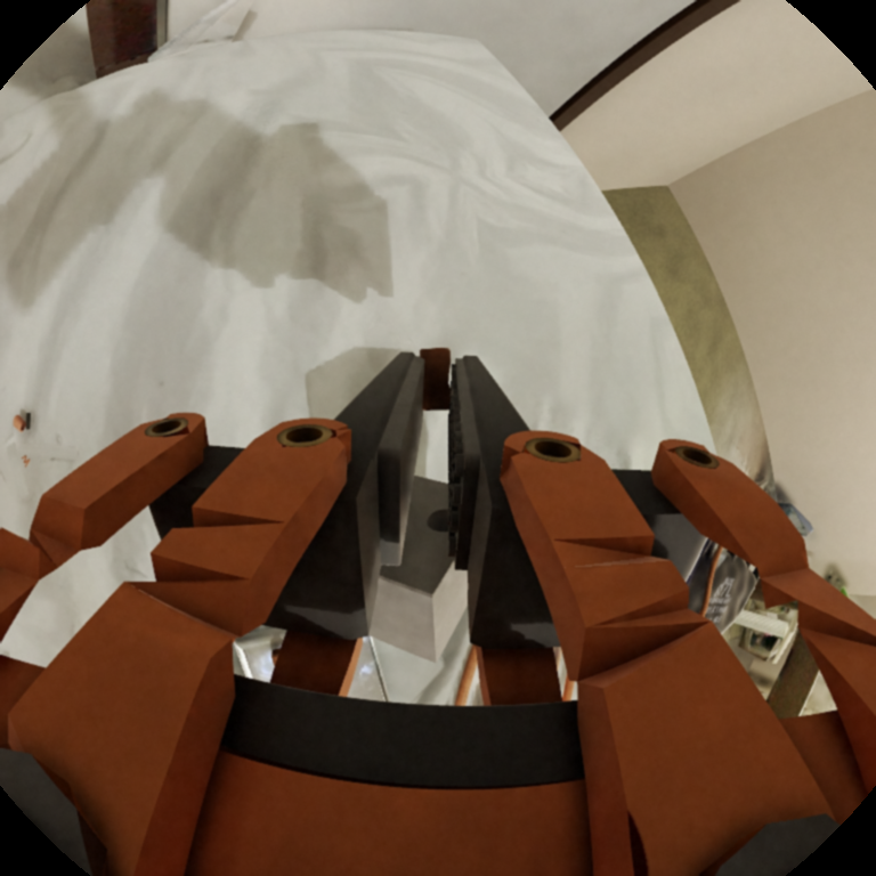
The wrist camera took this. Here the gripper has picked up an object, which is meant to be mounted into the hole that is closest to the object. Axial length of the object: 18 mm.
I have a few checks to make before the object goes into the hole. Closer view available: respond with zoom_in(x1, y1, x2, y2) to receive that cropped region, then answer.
zoom_in(310, 330, 630, 650)
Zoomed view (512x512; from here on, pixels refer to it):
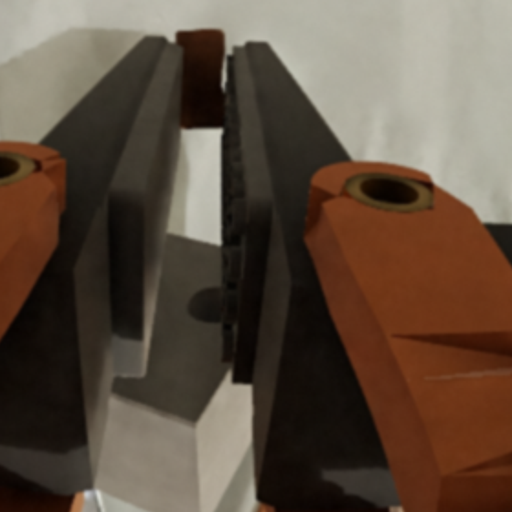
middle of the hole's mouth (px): (217, 304)
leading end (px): (203, 129)
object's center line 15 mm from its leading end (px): (200, 44)
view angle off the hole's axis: 50°
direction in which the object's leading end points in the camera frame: [0.03, 0.98, 0.21]
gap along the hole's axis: 32 mm
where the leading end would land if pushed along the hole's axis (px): (207, 276)
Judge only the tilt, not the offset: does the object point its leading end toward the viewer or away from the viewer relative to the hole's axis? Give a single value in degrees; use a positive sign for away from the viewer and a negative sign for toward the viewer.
-15
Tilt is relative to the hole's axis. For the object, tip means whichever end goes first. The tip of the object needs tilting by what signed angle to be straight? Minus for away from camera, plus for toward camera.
-15°
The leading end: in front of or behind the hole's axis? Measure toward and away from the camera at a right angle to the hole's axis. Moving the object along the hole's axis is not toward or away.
behind
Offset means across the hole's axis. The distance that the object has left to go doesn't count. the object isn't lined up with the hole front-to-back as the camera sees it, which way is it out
back, away from the camera
